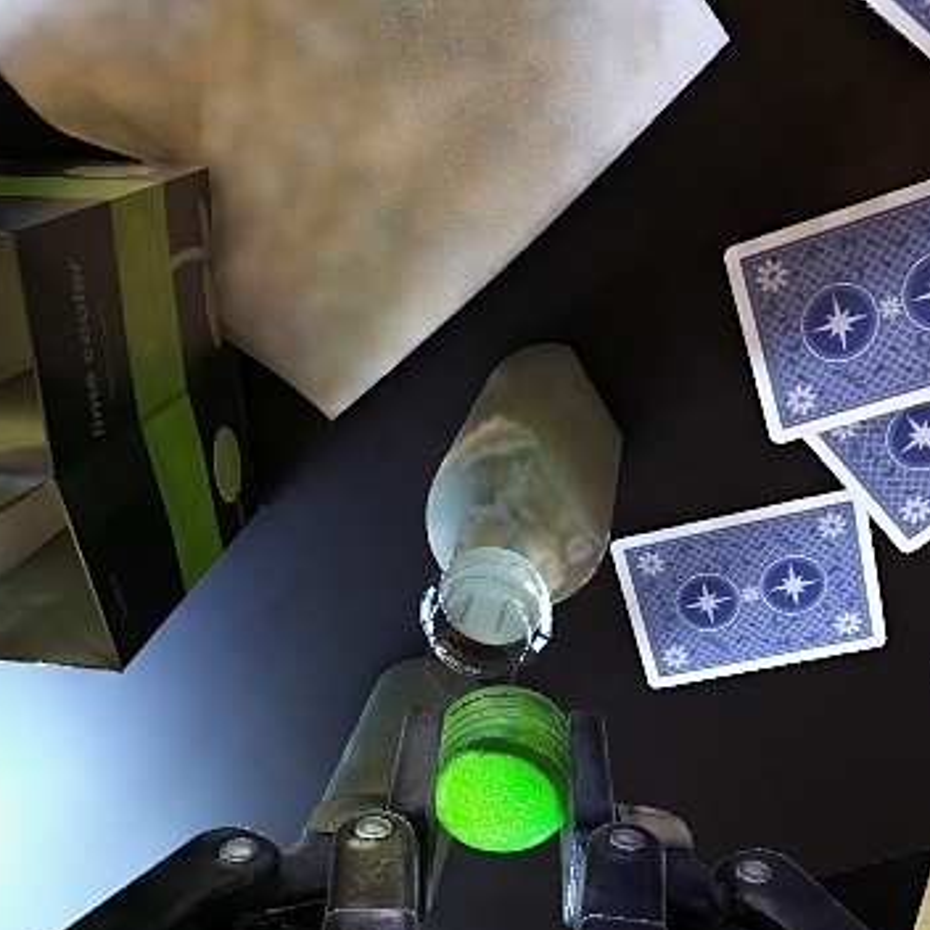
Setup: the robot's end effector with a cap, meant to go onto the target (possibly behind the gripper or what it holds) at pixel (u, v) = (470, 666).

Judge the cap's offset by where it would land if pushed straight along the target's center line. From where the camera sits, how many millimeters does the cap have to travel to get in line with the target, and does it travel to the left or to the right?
11 mm, to the left
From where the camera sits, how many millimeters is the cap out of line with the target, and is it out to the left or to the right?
11 mm, to the right
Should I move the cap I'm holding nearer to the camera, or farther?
I should move it nearer.
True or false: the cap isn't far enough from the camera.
False
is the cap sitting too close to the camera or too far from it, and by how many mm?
too far from the camera, 1 mm
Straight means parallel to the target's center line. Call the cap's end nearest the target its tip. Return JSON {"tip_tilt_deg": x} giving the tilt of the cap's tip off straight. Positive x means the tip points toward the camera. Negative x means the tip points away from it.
{"tip_tilt_deg": -4}
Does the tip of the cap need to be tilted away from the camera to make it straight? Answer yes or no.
no
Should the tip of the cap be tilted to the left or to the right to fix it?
The tip should be tilted to the right.
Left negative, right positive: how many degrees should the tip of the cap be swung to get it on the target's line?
6°
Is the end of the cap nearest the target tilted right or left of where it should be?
left
